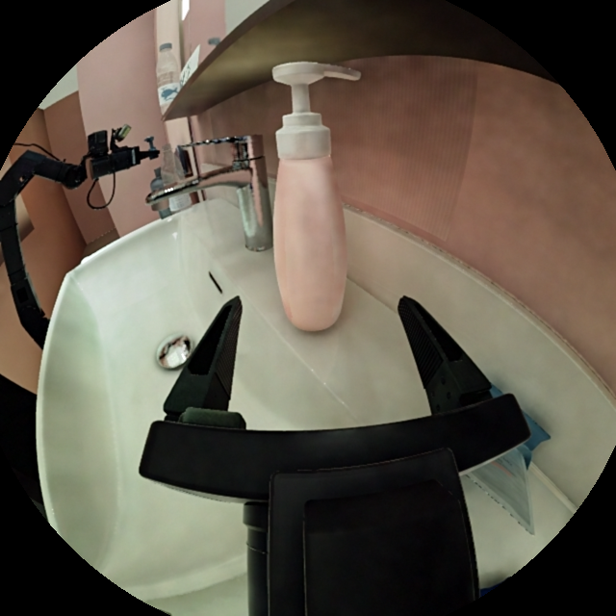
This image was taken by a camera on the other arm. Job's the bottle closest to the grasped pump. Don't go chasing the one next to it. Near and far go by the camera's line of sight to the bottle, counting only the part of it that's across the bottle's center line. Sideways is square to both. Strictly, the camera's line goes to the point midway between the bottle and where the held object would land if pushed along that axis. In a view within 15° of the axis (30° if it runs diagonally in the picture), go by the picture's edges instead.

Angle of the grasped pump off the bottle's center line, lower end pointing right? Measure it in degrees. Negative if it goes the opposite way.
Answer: 0
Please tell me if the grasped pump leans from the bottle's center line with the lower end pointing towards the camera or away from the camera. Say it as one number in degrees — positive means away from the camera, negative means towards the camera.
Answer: 0
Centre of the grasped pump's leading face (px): (154, 158)
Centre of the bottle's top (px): (157, 168)
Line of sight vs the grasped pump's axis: 88 deg
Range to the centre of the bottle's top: 77.7 cm
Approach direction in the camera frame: [0.03, 0.69, 0.72]
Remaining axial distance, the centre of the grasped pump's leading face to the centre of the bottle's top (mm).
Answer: Unclear from this far: roughly 19 to 98 mm. A closer look would help.
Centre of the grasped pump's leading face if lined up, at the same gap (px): (155, 158)
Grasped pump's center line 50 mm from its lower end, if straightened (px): (151, 143)
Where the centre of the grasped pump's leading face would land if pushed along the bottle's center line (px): (156, 168)
